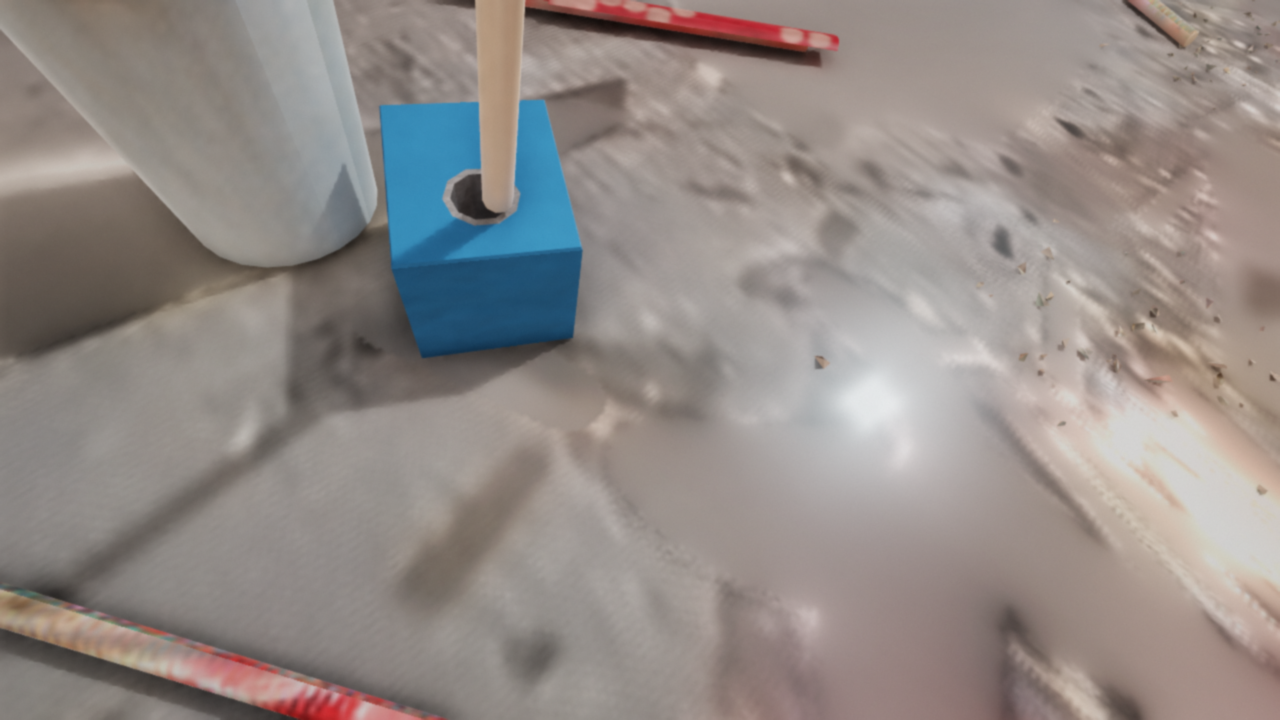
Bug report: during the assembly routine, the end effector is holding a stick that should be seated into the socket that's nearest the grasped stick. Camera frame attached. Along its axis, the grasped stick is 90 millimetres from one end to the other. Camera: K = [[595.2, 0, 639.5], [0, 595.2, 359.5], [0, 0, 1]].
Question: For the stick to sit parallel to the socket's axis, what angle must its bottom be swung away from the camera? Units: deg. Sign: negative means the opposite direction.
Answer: -13
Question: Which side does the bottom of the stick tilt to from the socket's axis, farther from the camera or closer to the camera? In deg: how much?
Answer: Farther, 13°
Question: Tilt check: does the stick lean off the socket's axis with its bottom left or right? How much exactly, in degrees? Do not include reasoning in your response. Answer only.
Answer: Left, 2°
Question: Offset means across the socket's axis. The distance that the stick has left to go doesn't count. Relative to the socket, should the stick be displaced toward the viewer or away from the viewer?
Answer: Away from the viewer
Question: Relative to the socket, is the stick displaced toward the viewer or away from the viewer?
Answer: Toward the viewer
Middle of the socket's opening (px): [481, 195]
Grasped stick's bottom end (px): [497, 200]
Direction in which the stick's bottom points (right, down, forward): [-0.23, 0.27, 0.94]
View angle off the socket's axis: 44°
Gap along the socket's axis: 1.7 mm
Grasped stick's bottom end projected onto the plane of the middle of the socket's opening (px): [498, 208]
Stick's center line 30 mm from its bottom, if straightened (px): [484, 19]
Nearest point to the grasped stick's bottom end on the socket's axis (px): [481, 188]
